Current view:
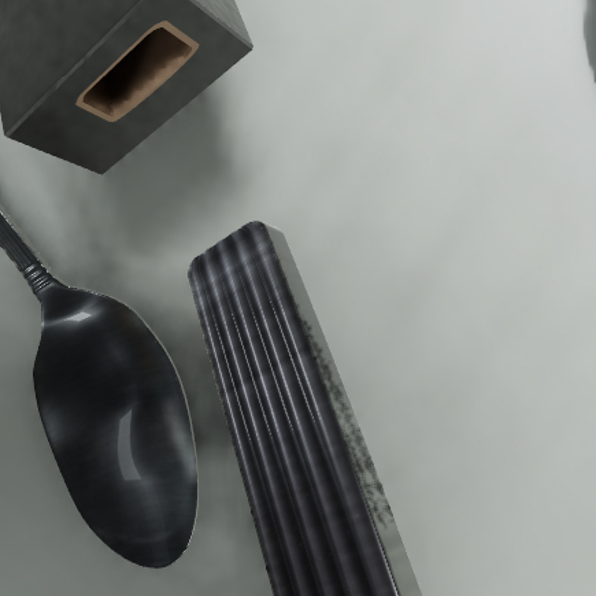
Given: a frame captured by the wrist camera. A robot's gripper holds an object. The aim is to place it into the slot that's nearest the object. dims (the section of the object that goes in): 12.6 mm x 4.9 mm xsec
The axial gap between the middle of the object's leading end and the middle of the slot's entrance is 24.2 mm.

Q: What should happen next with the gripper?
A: Move the object 0.0047 m left and 0.0038 m to the near side. Then push it straight in.

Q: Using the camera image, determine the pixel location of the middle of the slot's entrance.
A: (136, 75)

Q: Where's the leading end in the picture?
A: (231, 244)

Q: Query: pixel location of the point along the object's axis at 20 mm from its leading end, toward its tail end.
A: (285, 416)

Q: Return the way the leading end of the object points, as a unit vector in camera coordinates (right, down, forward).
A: [-0.26, -0.88, 0.40]

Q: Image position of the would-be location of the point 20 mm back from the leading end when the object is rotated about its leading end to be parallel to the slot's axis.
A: (287, 414)

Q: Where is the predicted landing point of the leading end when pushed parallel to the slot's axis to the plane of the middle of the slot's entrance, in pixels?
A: (178, 85)

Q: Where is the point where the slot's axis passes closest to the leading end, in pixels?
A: (185, 242)
